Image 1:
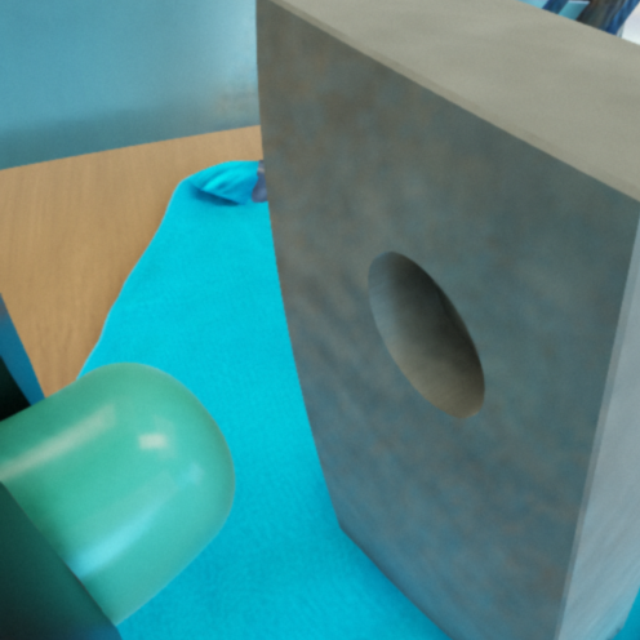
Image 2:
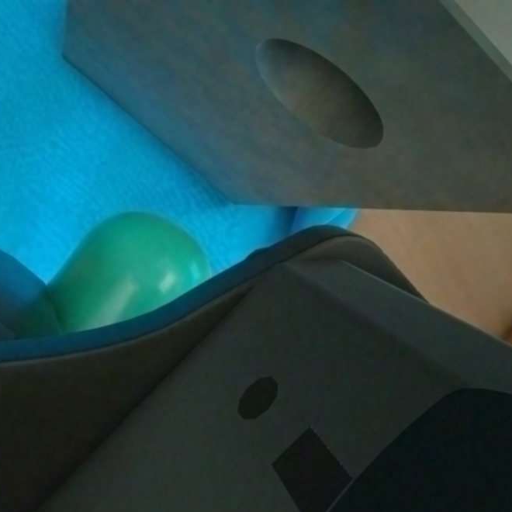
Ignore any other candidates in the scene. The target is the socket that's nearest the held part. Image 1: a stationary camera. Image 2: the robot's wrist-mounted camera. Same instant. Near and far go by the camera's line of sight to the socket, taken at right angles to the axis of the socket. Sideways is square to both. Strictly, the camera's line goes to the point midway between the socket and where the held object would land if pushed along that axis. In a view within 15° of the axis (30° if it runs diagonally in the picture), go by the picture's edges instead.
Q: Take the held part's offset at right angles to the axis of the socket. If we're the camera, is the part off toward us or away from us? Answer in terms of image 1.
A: away from us
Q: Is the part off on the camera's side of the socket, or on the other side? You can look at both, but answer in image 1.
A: the other side
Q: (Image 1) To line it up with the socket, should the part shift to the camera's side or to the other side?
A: the camera's side
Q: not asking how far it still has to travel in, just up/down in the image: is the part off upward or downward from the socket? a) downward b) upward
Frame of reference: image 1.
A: b
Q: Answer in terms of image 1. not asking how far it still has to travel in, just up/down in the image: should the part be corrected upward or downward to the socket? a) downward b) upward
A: a
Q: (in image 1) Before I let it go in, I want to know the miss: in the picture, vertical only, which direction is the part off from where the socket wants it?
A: Up
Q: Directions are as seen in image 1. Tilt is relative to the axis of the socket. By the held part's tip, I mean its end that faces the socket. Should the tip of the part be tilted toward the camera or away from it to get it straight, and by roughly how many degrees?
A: Away from the camera, 9°
